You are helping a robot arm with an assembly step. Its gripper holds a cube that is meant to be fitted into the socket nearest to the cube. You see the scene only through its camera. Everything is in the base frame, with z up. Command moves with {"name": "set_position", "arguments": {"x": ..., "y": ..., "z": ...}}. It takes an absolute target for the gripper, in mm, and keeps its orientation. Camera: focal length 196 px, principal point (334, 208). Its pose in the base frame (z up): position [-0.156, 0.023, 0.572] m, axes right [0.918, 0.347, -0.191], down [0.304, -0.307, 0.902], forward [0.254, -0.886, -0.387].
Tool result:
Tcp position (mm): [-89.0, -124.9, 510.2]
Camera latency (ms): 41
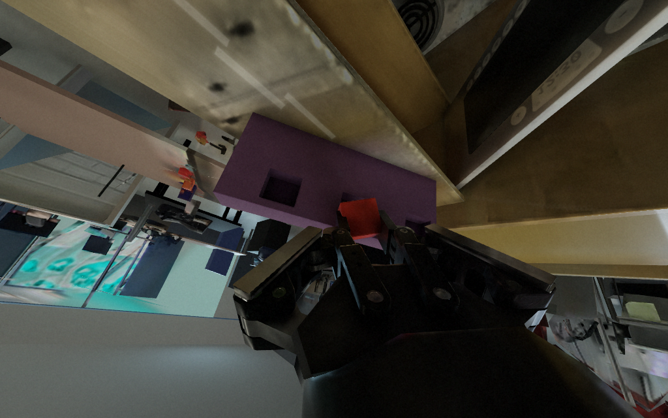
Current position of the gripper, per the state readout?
[-89.0, -124.9, 510.2]
